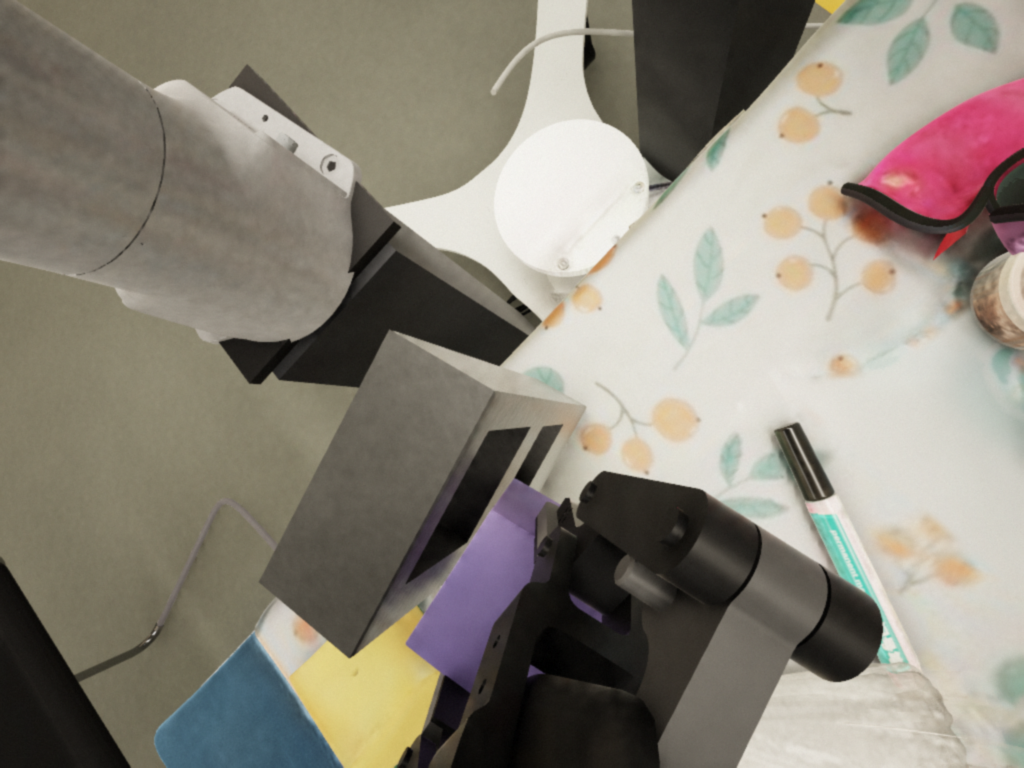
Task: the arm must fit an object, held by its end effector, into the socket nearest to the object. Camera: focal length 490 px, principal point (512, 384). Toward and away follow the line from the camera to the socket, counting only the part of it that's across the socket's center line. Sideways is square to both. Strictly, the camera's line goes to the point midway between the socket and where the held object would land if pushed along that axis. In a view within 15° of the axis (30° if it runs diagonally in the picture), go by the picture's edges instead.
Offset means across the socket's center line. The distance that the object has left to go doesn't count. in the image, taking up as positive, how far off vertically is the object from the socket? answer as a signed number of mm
-16.9 mm

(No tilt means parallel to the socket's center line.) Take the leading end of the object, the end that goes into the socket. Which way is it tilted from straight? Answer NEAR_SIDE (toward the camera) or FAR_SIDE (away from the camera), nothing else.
NEAR_SIDE
